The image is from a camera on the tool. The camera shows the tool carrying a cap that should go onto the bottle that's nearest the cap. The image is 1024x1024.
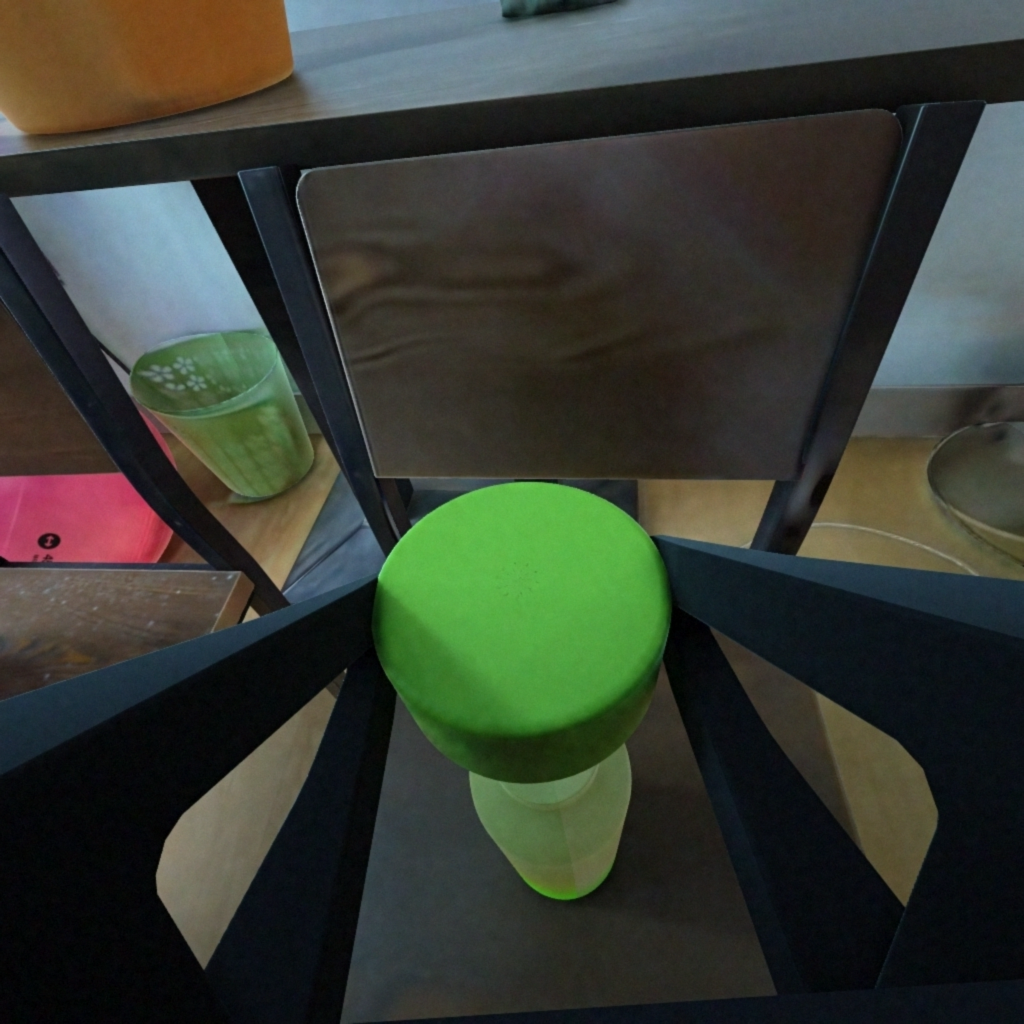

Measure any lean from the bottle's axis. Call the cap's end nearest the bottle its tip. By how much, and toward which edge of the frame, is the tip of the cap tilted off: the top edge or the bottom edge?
3° toward the bottom edge
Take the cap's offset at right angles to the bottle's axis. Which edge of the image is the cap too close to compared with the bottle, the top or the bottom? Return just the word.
bottom
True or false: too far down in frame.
True
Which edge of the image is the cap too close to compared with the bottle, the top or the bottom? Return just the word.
bottom
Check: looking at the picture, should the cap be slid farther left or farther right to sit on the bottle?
Farther left
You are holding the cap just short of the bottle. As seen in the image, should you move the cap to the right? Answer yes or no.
No
